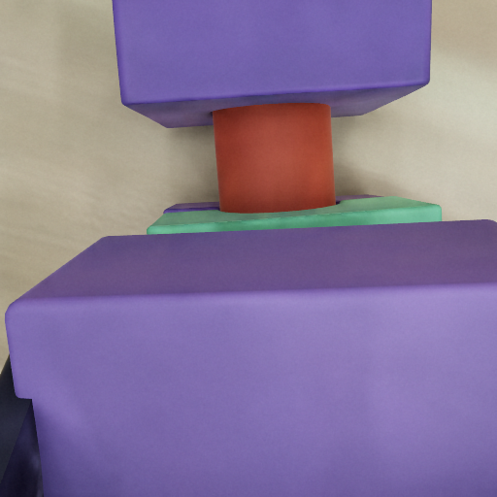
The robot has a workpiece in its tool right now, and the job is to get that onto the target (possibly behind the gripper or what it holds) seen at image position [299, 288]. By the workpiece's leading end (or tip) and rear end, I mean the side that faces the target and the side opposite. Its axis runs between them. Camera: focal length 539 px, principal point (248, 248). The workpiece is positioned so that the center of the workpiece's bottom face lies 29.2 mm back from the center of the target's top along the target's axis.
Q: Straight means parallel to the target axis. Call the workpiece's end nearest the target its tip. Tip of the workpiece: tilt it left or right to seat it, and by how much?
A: Left by 4.5°
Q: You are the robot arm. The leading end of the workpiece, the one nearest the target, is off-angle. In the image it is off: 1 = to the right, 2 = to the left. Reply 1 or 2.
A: 1
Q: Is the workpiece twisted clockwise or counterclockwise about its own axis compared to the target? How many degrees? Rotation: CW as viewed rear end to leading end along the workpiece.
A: Clockwise, 1.0°
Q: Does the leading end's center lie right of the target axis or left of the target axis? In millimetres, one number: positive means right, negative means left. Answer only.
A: -4.8
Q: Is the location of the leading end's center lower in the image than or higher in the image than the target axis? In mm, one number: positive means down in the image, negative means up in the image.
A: 0.1
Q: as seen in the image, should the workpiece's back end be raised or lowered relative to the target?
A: it should be raised.
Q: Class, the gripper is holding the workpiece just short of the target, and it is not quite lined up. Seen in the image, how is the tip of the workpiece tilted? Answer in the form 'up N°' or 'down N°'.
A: up 6.3°
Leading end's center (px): (293, 320)
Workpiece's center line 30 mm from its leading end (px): (299, 397)
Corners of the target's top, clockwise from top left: (145, 226), (443, 204), (446, 346), (159, 369)
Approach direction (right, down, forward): [-0.03, -0.14, 0.99]
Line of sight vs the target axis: 14.3°
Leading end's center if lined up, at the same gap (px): (317, 319)
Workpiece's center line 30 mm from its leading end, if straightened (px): (316, 376)
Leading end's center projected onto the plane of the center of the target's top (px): (280, 288)
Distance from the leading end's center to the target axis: 4.8 mm
